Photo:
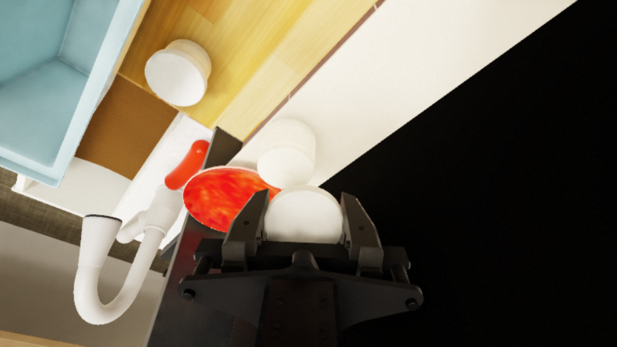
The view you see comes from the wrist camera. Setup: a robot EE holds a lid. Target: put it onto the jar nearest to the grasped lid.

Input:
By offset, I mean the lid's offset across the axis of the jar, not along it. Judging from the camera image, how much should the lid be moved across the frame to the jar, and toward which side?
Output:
14.2 mm toward the left
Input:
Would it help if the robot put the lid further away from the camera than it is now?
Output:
Yes
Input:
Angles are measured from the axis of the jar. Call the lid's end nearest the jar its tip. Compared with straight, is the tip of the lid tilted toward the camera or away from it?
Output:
The tip is tilted 23° away from the camera.
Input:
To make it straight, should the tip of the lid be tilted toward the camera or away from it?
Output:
The tip should be tilted 23° toward the camera.
